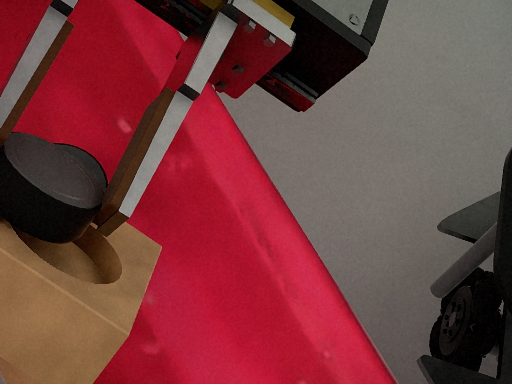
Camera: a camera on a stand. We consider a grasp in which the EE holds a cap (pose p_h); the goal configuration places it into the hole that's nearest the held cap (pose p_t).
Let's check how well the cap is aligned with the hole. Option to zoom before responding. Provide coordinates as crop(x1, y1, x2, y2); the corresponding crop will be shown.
crop(0, 90, 250, 340)
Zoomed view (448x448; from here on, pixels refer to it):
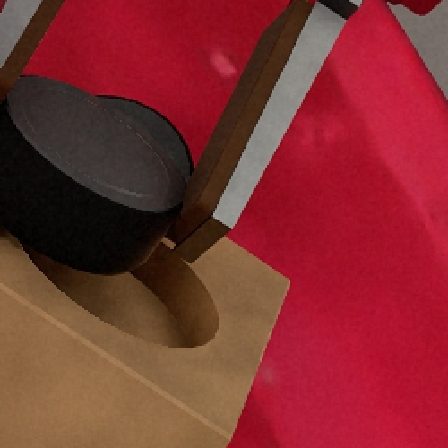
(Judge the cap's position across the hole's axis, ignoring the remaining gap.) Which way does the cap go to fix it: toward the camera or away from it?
Toward the camera, 2 mm.
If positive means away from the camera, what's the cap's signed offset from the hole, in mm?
+2 mm
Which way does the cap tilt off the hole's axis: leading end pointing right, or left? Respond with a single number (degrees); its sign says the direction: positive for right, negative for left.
-1
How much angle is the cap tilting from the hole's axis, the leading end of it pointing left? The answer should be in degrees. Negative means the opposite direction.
1
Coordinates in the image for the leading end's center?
[51, 207]
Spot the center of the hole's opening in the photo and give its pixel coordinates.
[117, 266]
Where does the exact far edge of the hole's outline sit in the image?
[142, 226]
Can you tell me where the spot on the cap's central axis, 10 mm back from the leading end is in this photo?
[84, 160]
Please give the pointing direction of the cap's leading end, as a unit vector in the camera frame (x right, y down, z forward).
[-0.59, 0.75, 0.29]
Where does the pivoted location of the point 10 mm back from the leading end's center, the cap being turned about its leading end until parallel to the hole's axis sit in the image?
[84, 159]
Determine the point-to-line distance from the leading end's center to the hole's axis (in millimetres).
14
